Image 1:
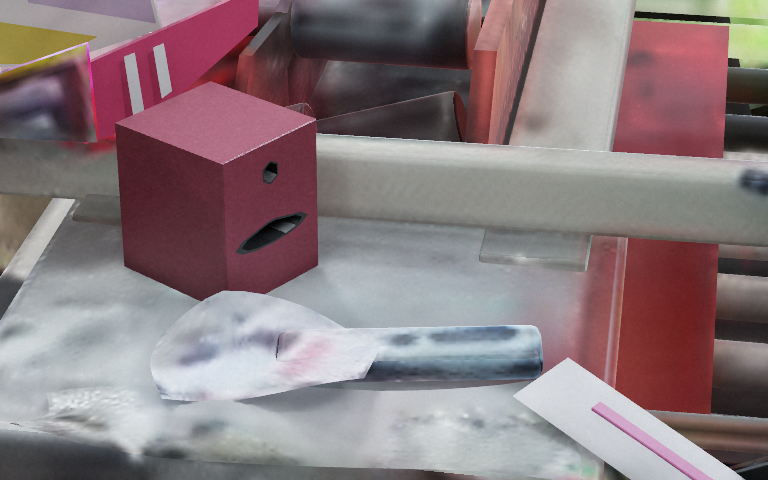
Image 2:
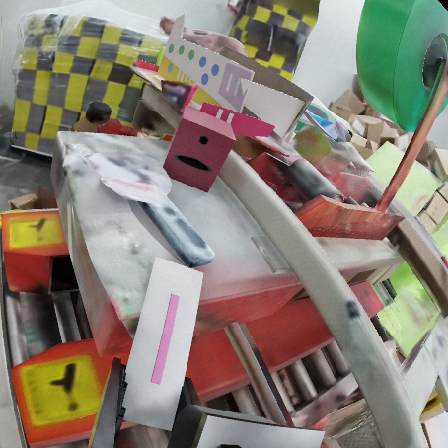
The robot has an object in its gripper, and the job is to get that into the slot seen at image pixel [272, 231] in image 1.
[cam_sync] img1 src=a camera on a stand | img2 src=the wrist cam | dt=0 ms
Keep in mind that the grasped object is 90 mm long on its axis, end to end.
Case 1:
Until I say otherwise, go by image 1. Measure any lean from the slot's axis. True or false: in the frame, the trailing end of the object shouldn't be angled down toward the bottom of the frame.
True
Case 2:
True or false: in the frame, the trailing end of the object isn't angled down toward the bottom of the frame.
False
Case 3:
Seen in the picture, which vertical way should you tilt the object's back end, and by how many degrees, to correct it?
Up, 12°
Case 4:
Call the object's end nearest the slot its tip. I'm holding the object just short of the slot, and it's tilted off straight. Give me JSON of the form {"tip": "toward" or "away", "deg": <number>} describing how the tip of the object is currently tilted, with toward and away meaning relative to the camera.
{"tip": "toward", "deg": 9}
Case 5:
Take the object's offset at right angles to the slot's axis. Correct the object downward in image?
No
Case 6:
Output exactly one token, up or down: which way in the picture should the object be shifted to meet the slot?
up
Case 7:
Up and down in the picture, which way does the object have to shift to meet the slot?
Up
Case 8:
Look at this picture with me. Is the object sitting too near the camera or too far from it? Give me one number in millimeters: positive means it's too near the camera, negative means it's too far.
-10 mm
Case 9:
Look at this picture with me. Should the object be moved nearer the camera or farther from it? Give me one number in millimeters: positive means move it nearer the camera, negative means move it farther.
+10 mm
